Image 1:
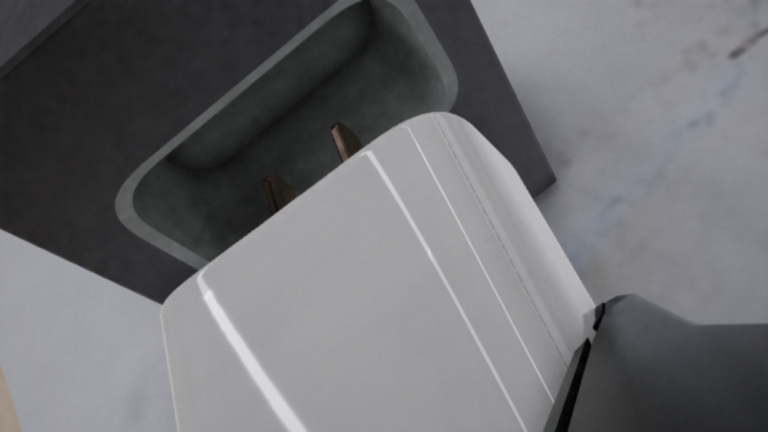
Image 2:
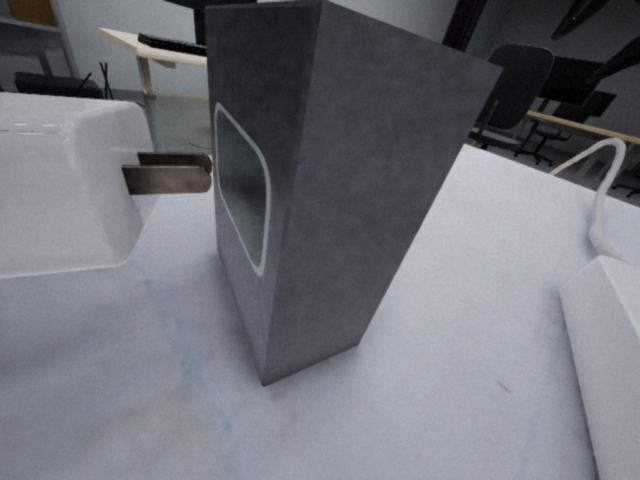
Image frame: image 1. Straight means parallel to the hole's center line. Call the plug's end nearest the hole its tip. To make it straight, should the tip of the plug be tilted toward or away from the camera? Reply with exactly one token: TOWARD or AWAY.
AWAY

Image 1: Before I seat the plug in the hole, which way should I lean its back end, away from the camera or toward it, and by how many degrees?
Toward the camera, by 6 degrees.

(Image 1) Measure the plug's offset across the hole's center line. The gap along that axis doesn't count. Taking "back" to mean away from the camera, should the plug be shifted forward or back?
back

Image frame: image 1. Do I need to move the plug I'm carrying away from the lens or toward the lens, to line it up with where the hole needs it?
I need to move it away from the lens.

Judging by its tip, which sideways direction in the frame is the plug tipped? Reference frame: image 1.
Right

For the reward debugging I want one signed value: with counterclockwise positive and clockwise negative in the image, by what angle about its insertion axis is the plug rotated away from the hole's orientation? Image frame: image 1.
8°

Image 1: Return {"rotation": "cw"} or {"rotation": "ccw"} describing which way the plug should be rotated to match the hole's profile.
{"rotation": "cw"}

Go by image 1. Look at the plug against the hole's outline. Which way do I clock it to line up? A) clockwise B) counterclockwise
A
